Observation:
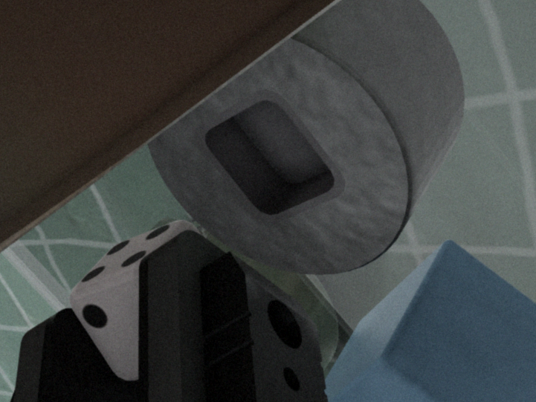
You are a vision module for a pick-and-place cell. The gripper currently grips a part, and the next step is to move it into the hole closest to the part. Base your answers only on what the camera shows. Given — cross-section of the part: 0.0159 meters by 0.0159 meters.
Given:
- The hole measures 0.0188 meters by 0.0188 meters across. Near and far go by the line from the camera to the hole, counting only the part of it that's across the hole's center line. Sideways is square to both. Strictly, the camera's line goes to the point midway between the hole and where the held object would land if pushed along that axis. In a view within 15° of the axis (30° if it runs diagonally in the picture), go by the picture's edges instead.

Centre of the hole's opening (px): [268, 160]
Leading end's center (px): [178, 271]
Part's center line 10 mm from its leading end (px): [148, 308]
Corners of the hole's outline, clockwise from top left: [198, 136], [271, 94], [341, 185], [264, 219]
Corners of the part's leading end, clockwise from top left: [112, 242], [193, 210], [247, 301], [165, 327]
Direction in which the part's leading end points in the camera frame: [0.38, -0.49, 0.79]
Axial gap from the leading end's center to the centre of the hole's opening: 30.9 mm
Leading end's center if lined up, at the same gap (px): [173, 277]
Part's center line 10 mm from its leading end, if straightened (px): [142, 316]

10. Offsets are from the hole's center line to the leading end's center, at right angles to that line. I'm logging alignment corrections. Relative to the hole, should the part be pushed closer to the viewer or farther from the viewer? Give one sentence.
It should be pushed farther from the viewer.

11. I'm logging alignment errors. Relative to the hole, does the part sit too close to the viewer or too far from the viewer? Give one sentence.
It sits too close to the viewer.

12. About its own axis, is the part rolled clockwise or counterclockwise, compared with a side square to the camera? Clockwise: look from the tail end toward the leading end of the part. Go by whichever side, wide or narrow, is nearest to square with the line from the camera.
Clockwise

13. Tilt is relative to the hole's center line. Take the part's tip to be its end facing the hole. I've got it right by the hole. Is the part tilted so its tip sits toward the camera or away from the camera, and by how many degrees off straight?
Tip away from the camera, 13°

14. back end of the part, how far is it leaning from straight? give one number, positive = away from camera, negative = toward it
-13°

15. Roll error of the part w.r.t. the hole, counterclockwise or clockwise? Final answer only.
Clockwise

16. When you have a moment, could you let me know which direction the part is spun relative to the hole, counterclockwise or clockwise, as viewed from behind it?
Clockwise
